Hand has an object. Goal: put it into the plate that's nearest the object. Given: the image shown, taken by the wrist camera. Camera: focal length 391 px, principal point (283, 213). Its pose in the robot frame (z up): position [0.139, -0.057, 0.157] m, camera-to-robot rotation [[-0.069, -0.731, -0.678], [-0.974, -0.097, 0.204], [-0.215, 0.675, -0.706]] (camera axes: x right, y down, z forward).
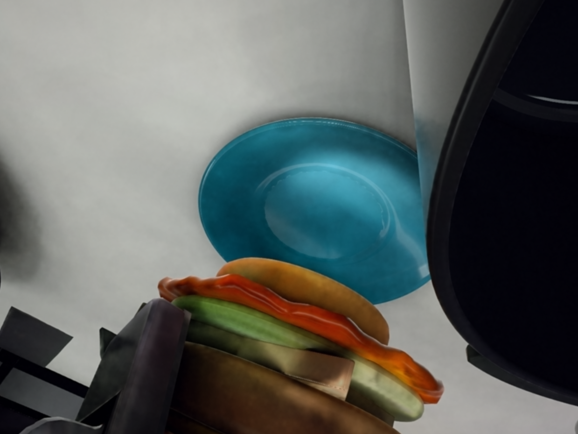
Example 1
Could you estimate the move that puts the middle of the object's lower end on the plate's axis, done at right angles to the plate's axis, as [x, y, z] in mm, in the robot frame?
[-13.3, 1.3, 0.0]
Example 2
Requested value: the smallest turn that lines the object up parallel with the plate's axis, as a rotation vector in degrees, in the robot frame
[9, 14, 0]
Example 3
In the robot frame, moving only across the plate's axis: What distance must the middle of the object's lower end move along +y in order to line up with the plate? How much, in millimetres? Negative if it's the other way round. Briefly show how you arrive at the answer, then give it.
Move right ≈ 0.7 mm, along [-0.15, -0.99, 0.00]
Move to the far side ≈ 13.3 mm, along [-0.99, 0.15, 0.00]
y: 0.7 × -0.99 + 13.3 × 0.15 = 1.3 mm
So: 1.3
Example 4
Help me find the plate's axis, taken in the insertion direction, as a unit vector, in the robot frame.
[0.00, 0.00, -1.00]
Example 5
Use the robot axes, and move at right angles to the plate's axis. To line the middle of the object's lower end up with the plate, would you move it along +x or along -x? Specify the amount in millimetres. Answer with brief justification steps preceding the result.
Move right ≈ 0.7 mm, along [-0.15, -0.99, 0.00]
Move to the far side ≈ 13.3 mm, along [-0.99, 0.15, 0.00]
x: 0.7 × -0.15 + 13.3 × -0.99 = -13.3 mm
So: 13.3 mm -x
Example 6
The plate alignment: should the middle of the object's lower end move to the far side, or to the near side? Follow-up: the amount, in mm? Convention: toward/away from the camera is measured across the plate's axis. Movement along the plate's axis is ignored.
13.3 mm to the far side
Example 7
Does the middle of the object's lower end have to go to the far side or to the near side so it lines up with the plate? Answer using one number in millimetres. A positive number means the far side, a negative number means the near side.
13.3
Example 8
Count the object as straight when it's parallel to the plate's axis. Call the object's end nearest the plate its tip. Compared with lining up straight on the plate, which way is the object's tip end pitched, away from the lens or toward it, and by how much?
Toward the lens, 15°
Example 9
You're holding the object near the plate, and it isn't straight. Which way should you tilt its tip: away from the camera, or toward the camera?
away
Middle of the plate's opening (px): (319, 234)
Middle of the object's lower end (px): (303, 298)
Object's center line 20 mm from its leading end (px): (280, 364)
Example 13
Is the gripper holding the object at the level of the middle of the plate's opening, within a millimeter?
No
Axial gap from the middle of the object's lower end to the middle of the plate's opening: 39.4 mm
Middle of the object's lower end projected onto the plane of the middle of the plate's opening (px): (322, 210)
